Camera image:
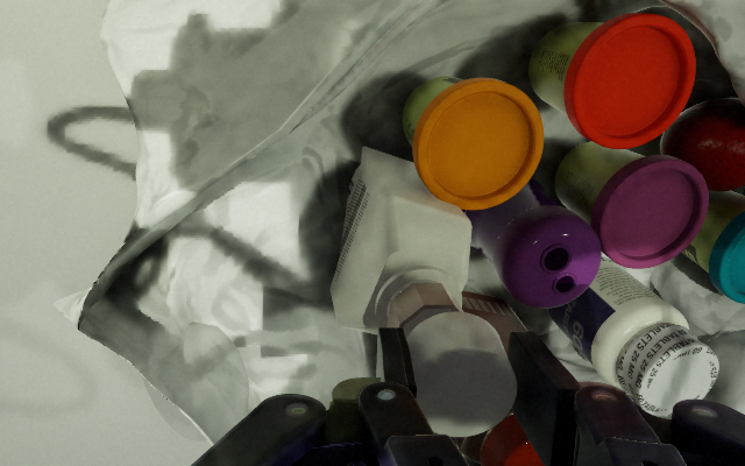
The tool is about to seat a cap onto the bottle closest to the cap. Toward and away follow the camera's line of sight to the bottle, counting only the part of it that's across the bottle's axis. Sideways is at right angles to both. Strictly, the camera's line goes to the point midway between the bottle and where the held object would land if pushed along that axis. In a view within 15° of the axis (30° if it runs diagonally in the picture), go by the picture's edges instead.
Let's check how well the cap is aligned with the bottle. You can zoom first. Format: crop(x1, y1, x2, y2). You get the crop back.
crop(330, 240, 530, 440)
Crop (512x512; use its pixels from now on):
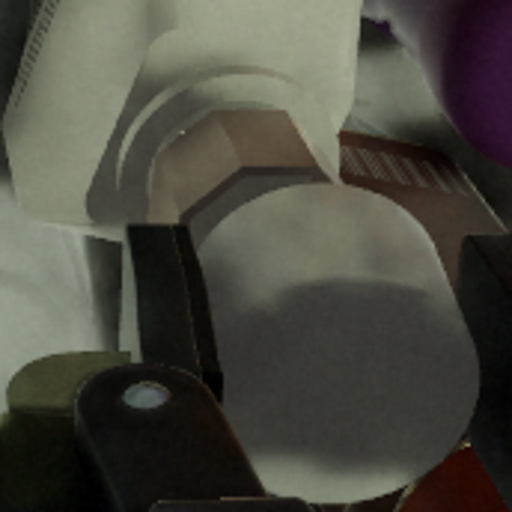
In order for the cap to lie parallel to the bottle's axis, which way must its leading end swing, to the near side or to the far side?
near side
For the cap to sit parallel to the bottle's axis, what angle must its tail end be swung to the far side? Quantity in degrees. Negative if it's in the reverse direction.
+6
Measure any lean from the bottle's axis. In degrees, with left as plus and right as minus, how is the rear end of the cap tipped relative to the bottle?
+6°
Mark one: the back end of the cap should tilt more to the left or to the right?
right
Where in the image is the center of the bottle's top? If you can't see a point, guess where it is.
(266, 249)
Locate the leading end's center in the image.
(313, 297)
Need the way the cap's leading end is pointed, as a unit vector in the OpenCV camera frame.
[-0.03, -0.37, 0.93]
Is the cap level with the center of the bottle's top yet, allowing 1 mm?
no
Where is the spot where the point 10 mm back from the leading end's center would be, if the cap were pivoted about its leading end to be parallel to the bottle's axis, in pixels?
(340, 352)
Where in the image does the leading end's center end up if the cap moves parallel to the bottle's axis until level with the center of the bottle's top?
(286, 244)
